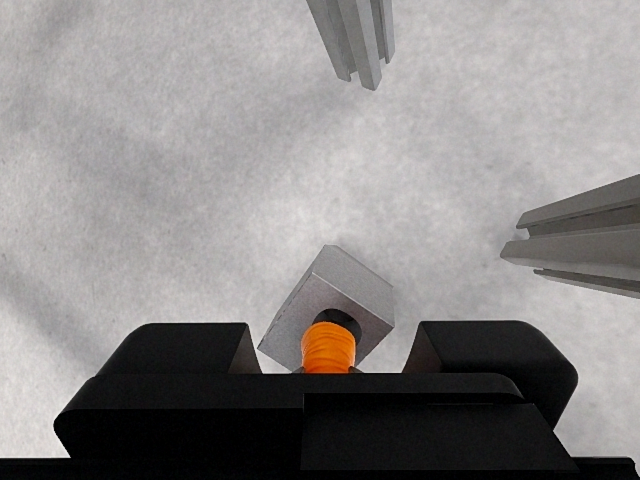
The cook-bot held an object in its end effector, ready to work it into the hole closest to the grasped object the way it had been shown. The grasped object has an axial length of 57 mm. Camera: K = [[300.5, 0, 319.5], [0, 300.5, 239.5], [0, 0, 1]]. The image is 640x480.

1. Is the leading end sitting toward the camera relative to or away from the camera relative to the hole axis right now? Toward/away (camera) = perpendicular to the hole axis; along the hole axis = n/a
toward

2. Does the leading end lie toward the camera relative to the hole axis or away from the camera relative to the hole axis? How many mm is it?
toward, 3.3 mm

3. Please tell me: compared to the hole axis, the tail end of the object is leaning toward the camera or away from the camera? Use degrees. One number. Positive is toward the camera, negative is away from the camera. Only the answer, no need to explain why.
-4.1

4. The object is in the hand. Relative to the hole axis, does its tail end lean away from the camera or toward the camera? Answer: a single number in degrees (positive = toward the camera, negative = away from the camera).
-4.1

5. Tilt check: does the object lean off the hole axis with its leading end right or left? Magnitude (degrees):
left, 10.1°

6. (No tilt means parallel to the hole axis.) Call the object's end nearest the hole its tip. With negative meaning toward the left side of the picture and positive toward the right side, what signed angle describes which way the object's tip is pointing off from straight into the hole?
-10.1°

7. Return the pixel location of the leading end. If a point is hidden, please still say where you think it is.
(327, 341)

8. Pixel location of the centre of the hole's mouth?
(334, 331)

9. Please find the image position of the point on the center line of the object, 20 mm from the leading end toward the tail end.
(326, 369)

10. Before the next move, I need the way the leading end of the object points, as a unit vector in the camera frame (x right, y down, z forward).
[0.03, -0.44, 0.90]

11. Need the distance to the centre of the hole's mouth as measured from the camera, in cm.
19.8 cm

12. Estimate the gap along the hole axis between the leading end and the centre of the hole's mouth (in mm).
14.9 mm

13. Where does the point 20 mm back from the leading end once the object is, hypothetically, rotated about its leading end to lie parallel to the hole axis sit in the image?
(320, 366)

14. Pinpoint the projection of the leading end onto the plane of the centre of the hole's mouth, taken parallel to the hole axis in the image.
(330, 325)

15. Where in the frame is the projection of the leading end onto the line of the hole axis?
(331, 347)
